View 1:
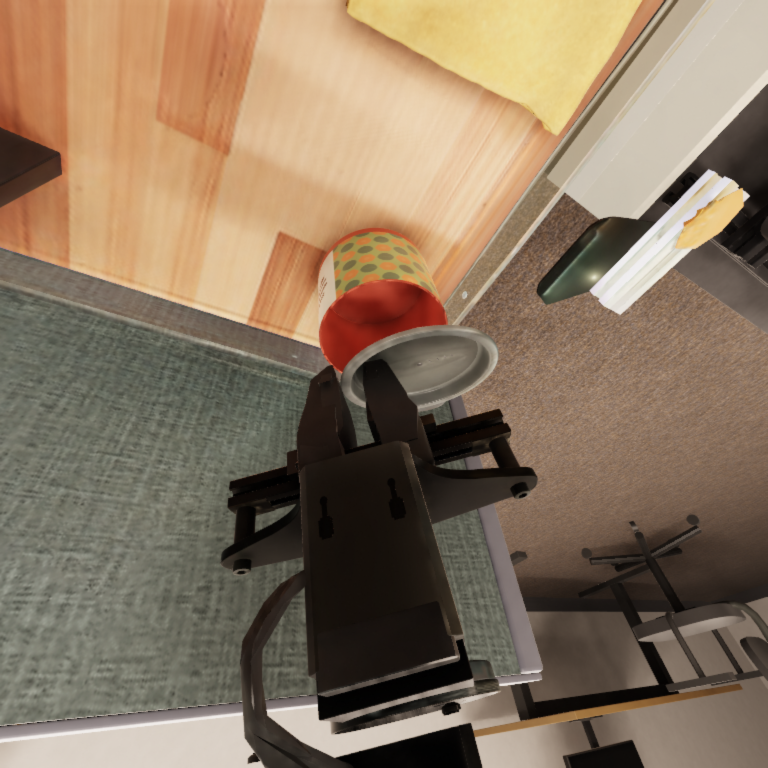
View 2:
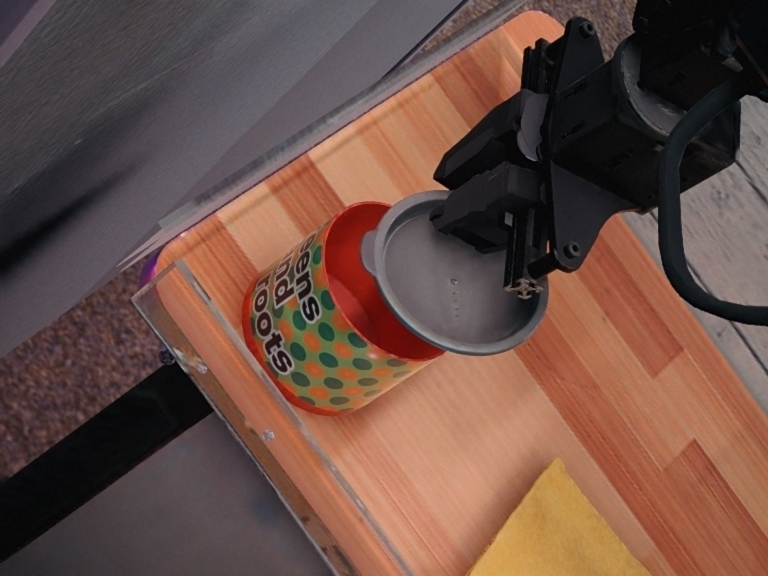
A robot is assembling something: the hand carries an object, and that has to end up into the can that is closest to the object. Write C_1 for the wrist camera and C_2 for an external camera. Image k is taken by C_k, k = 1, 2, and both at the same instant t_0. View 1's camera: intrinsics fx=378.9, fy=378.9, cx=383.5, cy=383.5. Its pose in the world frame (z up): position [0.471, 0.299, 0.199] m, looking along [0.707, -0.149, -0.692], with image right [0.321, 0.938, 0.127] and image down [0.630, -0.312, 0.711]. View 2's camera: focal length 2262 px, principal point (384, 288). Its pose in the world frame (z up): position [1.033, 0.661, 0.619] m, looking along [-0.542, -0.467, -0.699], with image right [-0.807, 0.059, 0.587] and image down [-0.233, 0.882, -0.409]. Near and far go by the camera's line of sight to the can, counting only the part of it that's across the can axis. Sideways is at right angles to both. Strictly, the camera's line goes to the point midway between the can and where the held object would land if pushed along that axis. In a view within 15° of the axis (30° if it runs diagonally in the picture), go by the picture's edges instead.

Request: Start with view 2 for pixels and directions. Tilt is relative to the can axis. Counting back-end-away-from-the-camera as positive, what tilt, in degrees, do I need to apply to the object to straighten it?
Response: 10.7 degrees

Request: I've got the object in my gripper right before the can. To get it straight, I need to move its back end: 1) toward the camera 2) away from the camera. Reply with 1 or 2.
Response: 2

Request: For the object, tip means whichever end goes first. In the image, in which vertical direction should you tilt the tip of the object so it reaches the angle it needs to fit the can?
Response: Up

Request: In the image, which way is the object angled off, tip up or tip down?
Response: Tip down
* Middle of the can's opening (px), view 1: (384, 337)
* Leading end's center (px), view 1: (416, 363)
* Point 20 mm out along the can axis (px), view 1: (390, 364)
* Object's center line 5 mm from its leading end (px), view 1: (419, 373)
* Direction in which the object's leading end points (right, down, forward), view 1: [-0.17, -0.87, 0.46]
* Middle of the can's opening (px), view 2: (394, 280)
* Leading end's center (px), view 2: (454, 279)
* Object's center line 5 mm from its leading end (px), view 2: (459, 272)
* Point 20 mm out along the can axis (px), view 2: (428, 257)
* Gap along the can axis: 28.8 mm
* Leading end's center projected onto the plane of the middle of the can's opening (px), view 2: (405, 312)
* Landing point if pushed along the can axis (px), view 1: (405, 323)
